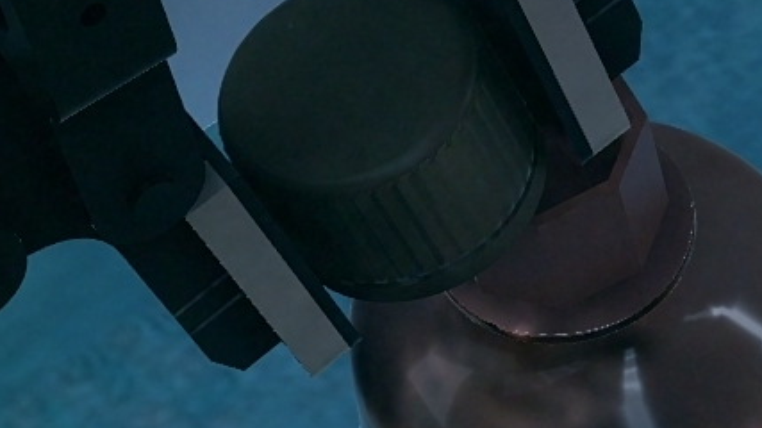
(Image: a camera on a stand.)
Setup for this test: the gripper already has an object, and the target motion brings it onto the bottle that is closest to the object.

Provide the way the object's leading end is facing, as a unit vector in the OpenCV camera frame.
[0.30, 0.55, 0.78]

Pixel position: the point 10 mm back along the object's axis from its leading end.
(379, 131)

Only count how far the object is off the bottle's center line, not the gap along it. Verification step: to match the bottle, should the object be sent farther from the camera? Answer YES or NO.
YES

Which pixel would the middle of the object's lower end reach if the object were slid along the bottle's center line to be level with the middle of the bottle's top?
(421, 208)

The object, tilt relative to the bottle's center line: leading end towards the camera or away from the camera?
towards

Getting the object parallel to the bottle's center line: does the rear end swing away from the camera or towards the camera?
towards

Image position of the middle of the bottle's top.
(532, 131)

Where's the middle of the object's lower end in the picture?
(412, 184)

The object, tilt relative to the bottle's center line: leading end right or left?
right
